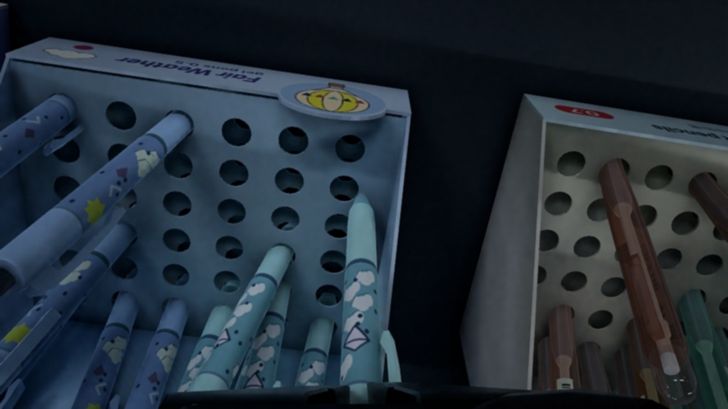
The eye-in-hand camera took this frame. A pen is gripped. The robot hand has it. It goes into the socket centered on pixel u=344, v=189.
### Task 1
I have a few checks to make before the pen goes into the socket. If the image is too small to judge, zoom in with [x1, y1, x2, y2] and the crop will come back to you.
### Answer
[300, 150, 420, 270]
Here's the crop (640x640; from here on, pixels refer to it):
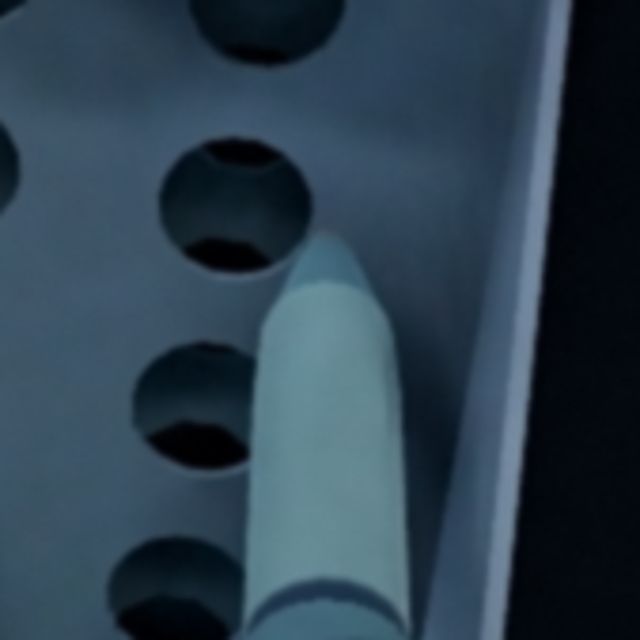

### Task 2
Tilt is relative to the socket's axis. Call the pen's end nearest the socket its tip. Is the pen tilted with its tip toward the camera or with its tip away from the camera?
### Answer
It's tilted 6° with its tip toward the camera.

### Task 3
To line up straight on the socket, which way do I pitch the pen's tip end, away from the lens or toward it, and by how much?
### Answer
Away from the lens, 6°

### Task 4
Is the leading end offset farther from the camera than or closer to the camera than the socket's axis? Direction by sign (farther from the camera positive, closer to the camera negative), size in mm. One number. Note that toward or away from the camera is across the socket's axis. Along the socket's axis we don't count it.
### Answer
1.6

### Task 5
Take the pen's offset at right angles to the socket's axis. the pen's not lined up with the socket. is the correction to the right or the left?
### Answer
to the left

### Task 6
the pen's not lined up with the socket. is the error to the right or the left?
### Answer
to the right

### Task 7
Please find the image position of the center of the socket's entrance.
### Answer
[235, 209]

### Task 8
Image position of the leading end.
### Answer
[326, 241]

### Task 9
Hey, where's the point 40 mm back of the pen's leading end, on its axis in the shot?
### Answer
[327, 552]

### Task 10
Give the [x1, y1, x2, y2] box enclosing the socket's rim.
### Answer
[157, 137, 312, 279]

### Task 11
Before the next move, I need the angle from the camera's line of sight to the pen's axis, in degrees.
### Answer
30°

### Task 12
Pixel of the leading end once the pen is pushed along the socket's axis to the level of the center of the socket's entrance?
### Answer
[326, 232]
